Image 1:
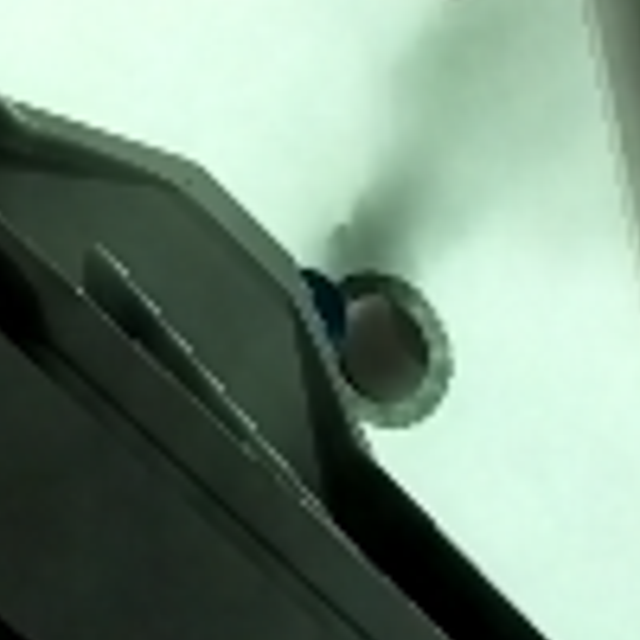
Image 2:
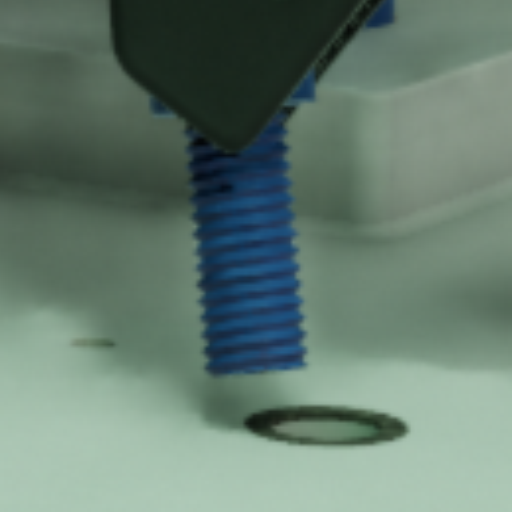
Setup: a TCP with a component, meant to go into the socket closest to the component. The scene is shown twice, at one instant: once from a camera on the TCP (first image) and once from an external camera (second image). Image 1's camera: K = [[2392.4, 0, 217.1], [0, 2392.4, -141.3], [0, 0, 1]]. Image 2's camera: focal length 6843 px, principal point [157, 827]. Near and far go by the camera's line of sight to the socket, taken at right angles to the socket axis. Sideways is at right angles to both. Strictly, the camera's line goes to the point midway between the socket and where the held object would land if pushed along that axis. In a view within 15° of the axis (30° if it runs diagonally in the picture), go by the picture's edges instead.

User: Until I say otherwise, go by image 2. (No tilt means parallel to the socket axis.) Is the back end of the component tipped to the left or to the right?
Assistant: left
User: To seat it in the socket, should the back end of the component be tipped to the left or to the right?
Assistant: right
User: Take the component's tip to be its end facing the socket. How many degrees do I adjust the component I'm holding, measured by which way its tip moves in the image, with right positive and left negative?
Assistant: -8°
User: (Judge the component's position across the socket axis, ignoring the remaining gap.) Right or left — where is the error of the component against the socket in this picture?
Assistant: Left
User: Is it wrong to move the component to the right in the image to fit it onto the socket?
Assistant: No
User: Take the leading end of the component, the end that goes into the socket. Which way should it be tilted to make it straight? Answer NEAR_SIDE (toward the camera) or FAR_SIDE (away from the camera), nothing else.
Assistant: FAR_SIDE
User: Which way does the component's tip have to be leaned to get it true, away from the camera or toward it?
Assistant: Away
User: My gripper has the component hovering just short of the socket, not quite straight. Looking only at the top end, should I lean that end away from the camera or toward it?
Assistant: Toward the camera.
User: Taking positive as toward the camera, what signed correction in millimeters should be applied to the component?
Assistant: -2 mm
